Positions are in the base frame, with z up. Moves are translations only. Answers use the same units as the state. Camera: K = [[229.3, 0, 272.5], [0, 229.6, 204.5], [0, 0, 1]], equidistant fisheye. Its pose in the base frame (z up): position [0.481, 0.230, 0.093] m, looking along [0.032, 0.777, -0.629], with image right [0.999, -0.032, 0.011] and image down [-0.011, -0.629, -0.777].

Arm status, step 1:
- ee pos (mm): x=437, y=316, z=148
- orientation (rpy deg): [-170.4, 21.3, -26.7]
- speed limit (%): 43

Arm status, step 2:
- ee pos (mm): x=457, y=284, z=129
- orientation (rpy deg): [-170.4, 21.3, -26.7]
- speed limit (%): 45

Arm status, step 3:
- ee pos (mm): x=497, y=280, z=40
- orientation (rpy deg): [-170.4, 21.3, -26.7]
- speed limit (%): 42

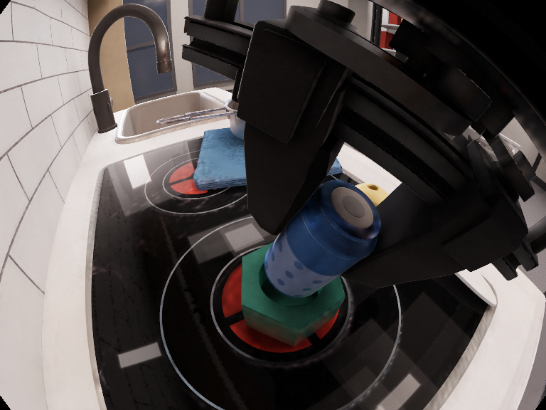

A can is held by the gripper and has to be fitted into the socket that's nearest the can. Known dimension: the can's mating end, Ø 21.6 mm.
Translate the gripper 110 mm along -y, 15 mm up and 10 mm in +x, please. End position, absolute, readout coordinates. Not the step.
x=507, y=170, z=55

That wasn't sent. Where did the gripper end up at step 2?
x=457, y=284, z=129

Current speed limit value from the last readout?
42%
